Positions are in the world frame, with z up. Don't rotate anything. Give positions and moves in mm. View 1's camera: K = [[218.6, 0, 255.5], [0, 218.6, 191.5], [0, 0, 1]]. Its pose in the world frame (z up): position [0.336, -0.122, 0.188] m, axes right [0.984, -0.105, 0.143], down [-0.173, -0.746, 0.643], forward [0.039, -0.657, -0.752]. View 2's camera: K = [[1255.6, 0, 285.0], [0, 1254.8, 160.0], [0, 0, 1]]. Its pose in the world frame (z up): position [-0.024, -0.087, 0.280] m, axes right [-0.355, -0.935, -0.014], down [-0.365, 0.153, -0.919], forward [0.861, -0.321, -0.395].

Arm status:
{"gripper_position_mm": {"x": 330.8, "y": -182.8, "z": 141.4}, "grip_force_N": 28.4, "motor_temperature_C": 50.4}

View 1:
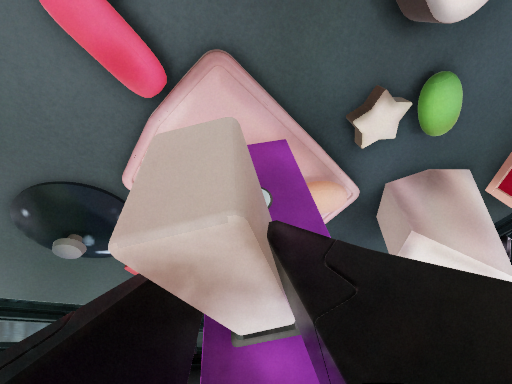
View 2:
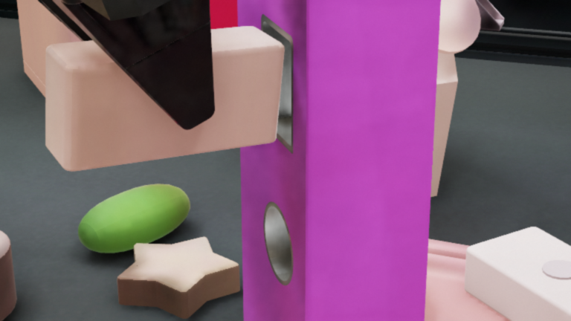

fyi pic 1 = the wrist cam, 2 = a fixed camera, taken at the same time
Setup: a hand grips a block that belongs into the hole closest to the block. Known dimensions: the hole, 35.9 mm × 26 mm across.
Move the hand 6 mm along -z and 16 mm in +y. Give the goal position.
{"x": 330.8, "y": -166.8, "z": 135.4}
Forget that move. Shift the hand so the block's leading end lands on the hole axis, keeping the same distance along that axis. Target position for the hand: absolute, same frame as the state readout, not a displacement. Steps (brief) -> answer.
Now at {"x": 330.8, "y": -182.8, "z": 141.4}
Move by {"x": -0.1, "y": 0.0, "z": -0.4}
x: 330.8 - 0.1 = 330.7
y: -182.8 + 0.0 = -182.8
z: 141.4 - 0.4 = 141.0
So: {"x": 330.7, "y": -182.8, "z": 141.0}
